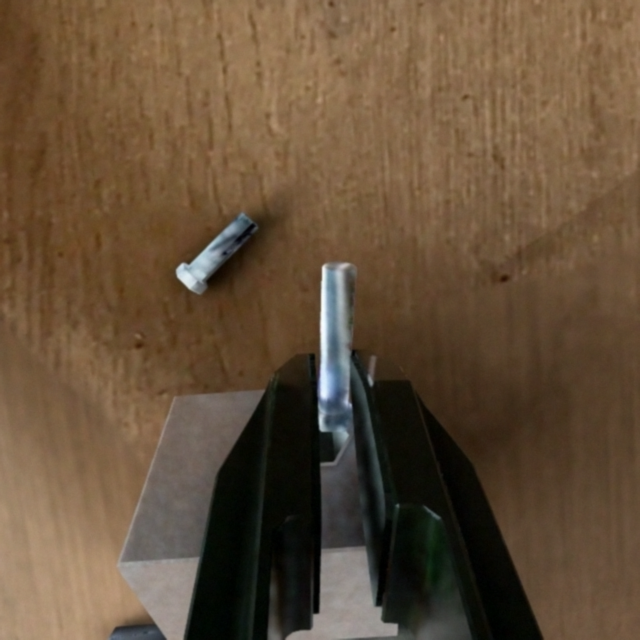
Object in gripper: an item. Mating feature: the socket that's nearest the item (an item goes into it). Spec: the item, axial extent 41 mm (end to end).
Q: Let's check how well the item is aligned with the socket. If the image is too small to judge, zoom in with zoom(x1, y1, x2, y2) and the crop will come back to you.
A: zoom(190, 300, 430, 540)
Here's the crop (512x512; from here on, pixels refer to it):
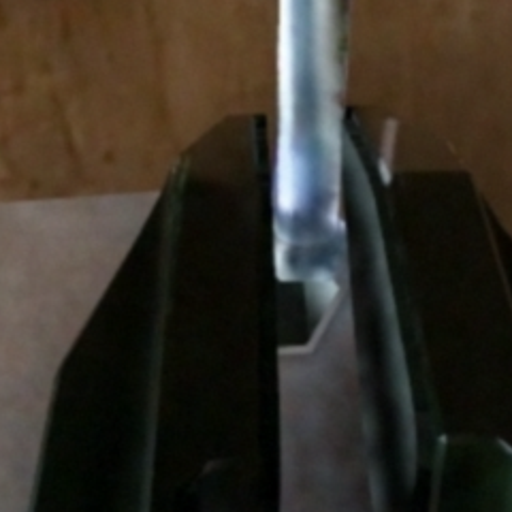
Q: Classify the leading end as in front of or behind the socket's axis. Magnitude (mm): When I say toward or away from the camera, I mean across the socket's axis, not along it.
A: 2.6 mm behind
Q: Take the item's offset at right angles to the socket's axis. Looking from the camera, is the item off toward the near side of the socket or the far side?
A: Far side
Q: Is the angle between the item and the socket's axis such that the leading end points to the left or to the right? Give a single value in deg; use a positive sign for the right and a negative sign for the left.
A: -7
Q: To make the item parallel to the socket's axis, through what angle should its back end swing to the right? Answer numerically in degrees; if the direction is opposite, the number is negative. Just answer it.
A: -7
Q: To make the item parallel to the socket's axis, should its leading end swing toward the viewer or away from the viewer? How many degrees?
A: 12° away
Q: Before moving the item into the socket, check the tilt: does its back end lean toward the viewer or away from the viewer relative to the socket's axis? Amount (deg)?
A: 12° away
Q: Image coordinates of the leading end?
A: (303, 257)
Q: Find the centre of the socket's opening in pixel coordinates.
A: (267, 293)
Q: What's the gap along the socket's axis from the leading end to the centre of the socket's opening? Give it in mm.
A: 2.6 mm
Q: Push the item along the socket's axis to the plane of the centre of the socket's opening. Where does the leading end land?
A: (304, 271)
